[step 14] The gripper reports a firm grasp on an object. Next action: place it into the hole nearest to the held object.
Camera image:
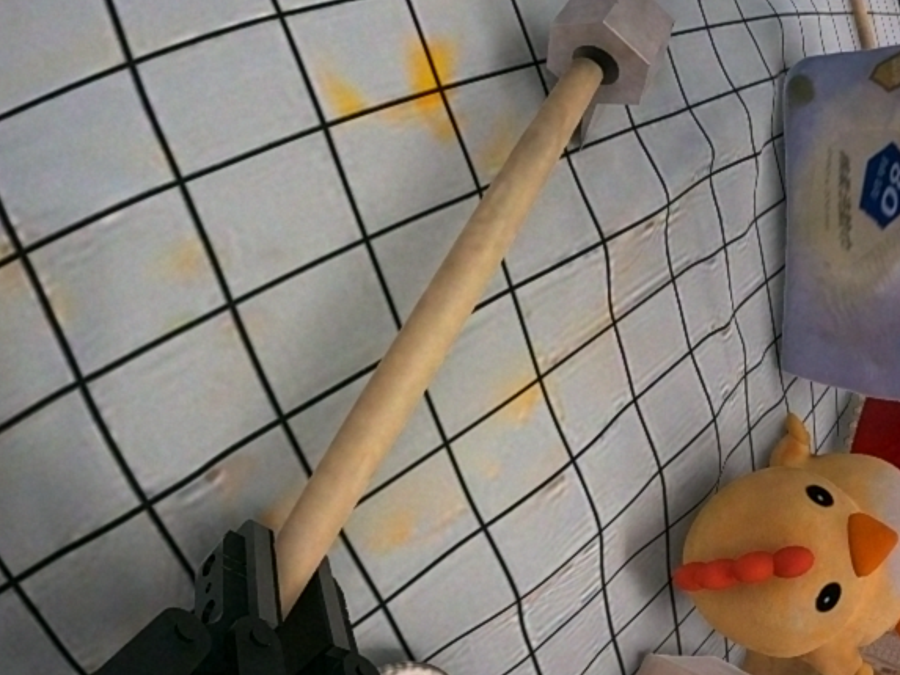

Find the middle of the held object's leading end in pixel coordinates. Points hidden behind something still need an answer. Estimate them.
(588, 68)

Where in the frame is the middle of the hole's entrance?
(595, 65)

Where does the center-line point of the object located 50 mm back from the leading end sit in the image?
(524, 170)

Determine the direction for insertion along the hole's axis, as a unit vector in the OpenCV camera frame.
[0.50, -0.84, 0.20]

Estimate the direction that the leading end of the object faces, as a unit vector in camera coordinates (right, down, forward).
[0.50, -0.85, 0.18]

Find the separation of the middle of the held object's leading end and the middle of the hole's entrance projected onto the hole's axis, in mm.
0.1 mm

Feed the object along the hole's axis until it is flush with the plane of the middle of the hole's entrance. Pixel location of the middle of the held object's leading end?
(588, 68)

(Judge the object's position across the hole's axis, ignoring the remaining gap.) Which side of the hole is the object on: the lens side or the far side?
the far side

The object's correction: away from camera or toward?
Toward the camera.

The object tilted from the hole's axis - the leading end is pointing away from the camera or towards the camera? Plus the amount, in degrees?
Towards, 1.6°

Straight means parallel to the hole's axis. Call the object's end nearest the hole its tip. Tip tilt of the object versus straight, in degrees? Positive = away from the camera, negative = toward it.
-1.6°

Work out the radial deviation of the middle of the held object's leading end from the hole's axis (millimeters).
3.4 mm
